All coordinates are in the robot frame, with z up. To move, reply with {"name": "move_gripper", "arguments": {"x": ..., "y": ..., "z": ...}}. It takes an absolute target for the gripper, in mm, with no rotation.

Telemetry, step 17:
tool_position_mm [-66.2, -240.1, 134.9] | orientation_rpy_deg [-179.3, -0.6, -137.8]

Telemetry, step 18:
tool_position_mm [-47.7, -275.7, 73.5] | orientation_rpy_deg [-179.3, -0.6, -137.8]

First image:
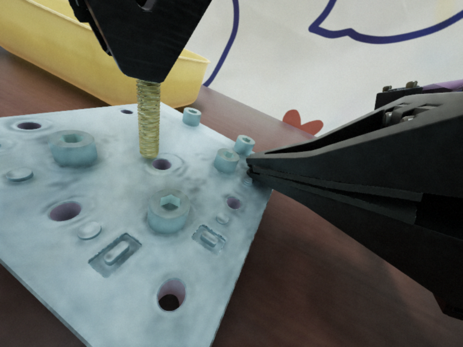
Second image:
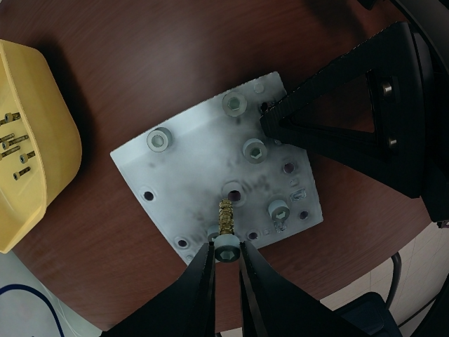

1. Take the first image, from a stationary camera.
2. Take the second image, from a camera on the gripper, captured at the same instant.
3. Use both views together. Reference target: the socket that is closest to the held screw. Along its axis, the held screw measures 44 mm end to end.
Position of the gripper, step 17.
[-66.2, -240.1, 134.9]
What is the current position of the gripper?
[-47.7, -275.7, 73.5]
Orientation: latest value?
[-179.3, -0.6, -137.8]
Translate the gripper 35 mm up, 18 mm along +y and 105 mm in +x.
{"name": "move_gripper", "arguments": {"x": 57.3, "y": -257.7, "z": 108.5}}
